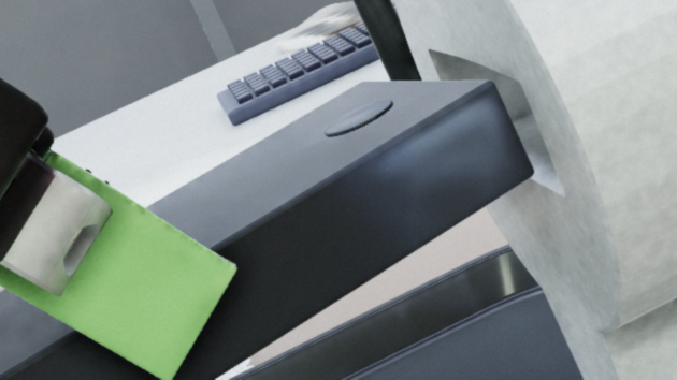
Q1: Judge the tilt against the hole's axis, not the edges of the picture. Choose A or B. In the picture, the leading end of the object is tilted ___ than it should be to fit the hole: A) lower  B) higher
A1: B
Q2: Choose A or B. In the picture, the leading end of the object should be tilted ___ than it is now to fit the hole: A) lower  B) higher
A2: A
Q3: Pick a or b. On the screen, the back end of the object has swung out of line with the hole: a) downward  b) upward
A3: a
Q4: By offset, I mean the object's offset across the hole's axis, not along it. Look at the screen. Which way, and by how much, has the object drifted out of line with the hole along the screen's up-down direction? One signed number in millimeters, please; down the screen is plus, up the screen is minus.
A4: -2.6 mm
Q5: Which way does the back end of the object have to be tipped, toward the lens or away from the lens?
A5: Away from the lens
